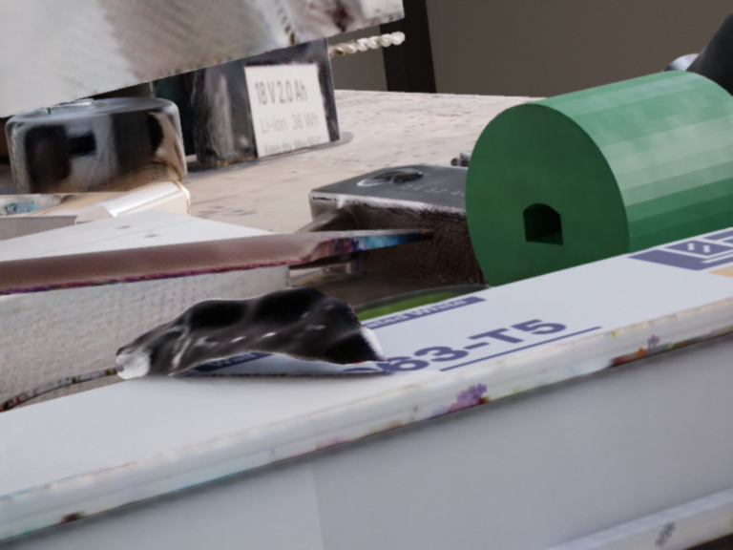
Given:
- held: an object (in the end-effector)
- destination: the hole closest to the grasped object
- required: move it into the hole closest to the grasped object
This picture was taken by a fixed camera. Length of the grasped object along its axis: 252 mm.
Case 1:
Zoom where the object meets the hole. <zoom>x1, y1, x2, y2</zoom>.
<zoom>310, 20, 640, 350</zoom>
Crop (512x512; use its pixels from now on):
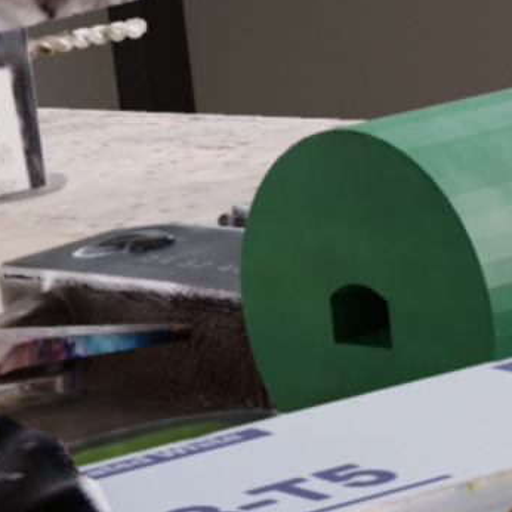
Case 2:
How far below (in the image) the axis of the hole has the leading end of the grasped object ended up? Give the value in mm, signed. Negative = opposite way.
-4.6
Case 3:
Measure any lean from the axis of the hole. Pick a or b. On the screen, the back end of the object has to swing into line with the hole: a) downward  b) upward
a
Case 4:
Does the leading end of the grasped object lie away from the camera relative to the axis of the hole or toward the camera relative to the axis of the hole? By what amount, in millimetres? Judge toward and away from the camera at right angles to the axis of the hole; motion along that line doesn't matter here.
Away, 6.9 mm
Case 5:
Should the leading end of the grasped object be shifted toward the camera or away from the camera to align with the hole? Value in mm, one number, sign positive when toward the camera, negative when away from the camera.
6.9
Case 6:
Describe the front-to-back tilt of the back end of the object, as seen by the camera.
Leaning toward the camera
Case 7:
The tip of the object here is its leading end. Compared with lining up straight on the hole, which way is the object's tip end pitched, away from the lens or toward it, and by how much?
Away from the lens, 2°
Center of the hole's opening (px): [359, 314]
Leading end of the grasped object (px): [187, 331]
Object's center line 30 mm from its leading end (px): [32, 344]
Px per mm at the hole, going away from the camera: 4.1
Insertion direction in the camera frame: [0.78, -0.21, 0.58]
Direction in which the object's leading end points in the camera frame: [0.79, -0.08, 0.61]
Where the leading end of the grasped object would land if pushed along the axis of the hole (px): [325, 294]
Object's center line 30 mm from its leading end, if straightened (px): [34, 371]
